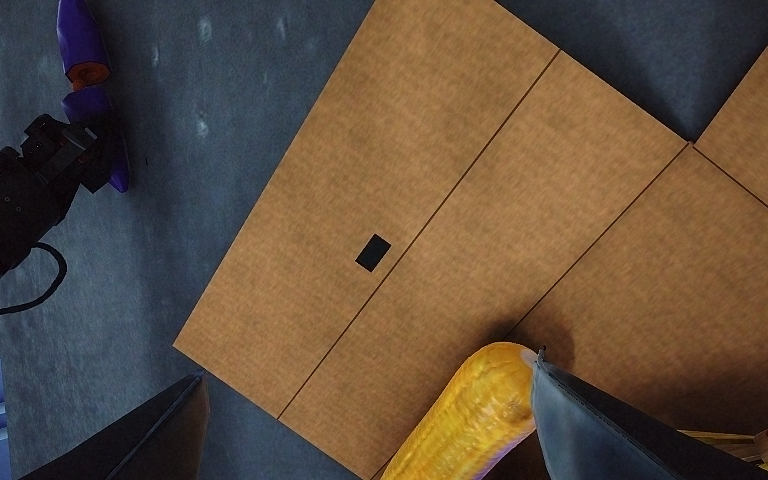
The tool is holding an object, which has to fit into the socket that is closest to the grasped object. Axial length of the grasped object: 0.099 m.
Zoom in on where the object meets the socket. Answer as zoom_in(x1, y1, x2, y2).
zoom_in(30, 30, 130, 130)
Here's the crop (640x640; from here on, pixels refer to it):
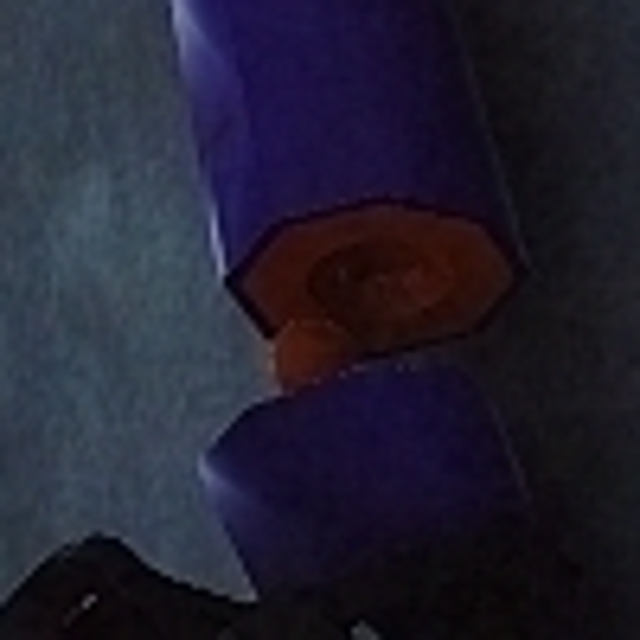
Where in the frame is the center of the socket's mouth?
(379, 279)
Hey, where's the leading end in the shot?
(301, 325)
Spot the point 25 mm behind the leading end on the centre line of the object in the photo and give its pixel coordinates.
(377, 503)
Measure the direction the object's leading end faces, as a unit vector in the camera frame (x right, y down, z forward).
[-0.41, -0.91, 0.04]
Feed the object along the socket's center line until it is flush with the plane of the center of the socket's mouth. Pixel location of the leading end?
(295, 303)
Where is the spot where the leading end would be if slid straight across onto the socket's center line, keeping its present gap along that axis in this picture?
(384, 301)
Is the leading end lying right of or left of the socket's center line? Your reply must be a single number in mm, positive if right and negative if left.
-10.3
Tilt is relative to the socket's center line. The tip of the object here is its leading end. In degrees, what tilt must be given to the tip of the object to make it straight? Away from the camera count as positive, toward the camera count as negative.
+9°
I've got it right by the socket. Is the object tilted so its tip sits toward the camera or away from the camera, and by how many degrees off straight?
Tip toward the camera, 9°
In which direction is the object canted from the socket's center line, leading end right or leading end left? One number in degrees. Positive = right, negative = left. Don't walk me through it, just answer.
-9
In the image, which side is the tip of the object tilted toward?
Left
